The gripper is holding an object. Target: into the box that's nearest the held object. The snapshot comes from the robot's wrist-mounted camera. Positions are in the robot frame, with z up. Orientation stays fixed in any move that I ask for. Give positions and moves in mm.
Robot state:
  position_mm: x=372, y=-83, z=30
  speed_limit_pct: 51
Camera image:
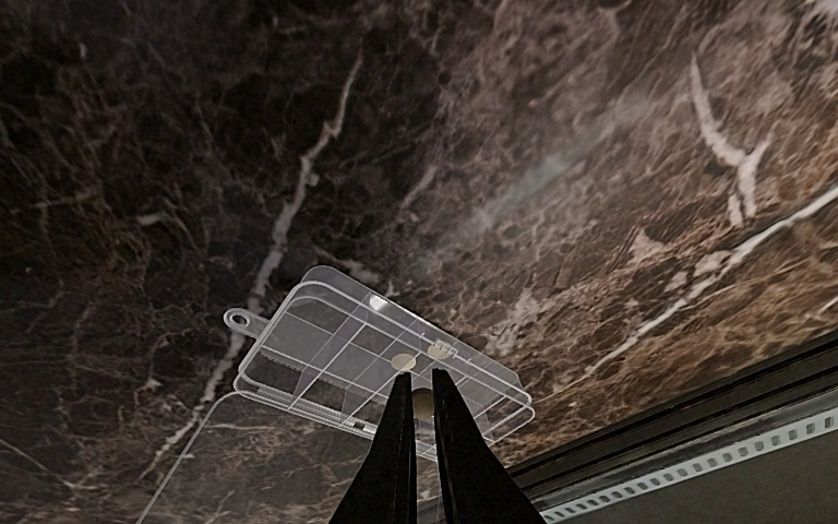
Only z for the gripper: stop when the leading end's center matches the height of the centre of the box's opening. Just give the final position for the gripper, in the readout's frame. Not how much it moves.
x=372, y=-83, z=21
